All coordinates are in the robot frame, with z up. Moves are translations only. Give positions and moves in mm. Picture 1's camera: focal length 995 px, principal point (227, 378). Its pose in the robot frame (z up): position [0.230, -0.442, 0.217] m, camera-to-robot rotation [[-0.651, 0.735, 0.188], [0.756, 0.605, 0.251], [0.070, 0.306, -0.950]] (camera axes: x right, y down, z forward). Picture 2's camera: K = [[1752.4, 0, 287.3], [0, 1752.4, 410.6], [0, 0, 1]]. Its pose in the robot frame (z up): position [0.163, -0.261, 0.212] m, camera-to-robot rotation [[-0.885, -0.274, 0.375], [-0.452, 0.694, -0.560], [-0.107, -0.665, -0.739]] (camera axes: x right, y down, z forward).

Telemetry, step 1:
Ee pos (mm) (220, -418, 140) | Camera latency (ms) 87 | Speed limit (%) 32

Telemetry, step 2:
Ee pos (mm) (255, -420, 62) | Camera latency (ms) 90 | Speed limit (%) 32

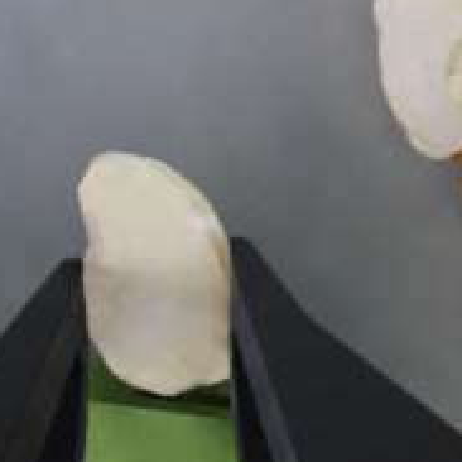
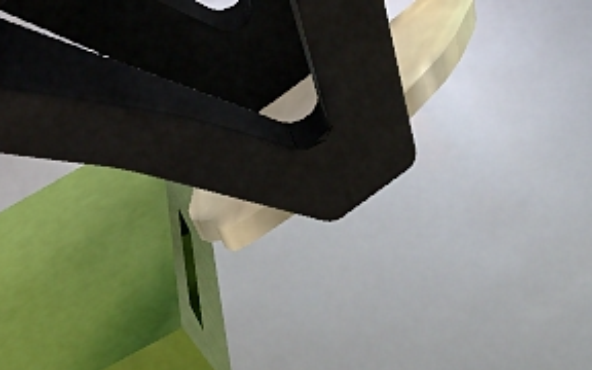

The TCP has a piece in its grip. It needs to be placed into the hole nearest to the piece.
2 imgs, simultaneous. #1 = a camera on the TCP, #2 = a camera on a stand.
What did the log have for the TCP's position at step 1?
(220, -418, 140)
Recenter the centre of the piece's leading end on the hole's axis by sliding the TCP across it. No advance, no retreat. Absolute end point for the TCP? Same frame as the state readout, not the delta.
(251, -415, 62)
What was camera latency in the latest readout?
90 ms
